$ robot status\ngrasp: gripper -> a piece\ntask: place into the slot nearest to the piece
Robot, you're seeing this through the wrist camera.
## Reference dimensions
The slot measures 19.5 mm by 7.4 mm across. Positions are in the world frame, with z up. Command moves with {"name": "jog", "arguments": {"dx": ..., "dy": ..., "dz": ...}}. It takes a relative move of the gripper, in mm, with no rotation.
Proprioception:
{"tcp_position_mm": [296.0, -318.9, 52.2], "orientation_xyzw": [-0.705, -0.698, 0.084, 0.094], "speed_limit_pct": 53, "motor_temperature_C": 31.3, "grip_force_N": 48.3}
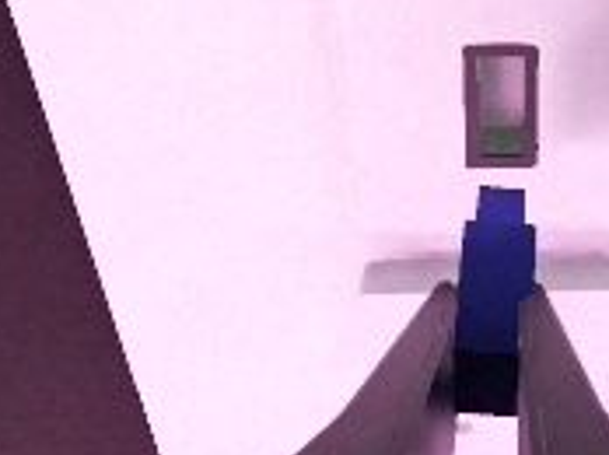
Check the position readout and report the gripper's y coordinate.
-318.9
